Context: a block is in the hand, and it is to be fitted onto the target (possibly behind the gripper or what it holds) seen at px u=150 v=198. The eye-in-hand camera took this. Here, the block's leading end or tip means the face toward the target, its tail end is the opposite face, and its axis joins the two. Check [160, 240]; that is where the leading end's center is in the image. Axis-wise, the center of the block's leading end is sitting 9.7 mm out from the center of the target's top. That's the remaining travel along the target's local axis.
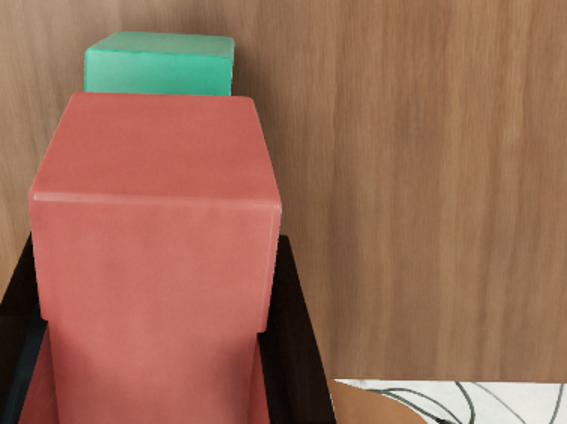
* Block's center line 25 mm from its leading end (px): [151, 353]
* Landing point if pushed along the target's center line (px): [167, 216]

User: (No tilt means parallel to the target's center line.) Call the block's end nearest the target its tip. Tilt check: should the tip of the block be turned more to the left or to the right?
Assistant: right

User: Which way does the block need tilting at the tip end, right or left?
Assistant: Right

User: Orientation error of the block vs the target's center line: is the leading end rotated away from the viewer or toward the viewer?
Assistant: Toward

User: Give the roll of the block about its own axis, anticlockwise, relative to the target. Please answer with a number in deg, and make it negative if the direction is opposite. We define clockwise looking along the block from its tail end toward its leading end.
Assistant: 1

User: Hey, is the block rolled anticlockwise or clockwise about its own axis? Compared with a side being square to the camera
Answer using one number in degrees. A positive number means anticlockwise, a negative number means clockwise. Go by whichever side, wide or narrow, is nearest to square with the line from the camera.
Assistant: 3

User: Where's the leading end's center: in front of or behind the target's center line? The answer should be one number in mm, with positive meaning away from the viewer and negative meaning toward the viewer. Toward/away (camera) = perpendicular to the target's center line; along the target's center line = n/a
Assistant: 2.5
